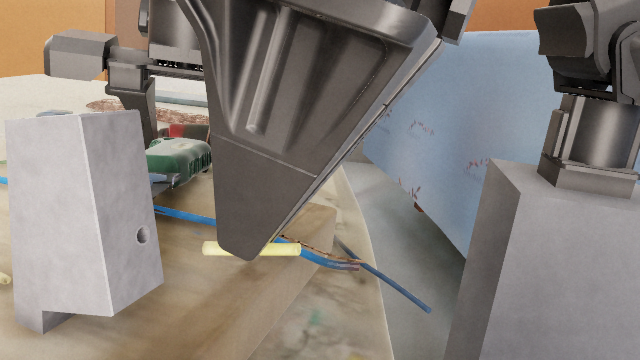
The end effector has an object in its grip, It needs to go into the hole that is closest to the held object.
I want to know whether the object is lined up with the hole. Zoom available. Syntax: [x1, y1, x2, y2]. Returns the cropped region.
[80, 110, 330, 360]
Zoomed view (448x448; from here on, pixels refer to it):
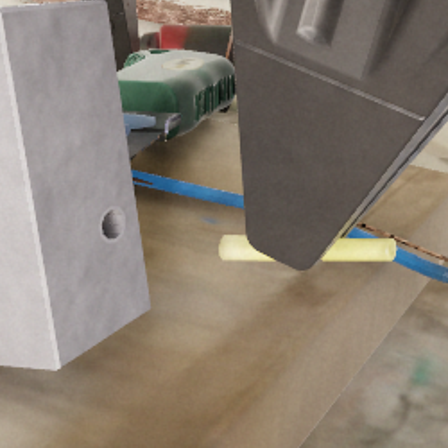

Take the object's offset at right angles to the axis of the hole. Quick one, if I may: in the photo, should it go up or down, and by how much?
Up, 3 mm

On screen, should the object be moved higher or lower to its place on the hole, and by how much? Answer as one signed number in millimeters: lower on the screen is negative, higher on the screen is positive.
+3 mm

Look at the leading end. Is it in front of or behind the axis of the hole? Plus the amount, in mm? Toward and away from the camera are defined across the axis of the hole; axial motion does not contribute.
Behind, 6 mm

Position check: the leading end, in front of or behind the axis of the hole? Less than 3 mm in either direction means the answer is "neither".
Behind
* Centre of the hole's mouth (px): (112, 224)
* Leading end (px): (225, 247)
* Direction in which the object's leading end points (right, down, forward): [-0.95, 0.03, 0.31]
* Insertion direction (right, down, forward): [-0.95, 0.02, 0.31]
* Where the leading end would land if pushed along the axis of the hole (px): (135, 244)
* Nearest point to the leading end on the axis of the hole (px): (205, 226)
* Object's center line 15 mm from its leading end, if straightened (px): (310, 250)
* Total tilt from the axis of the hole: 1°
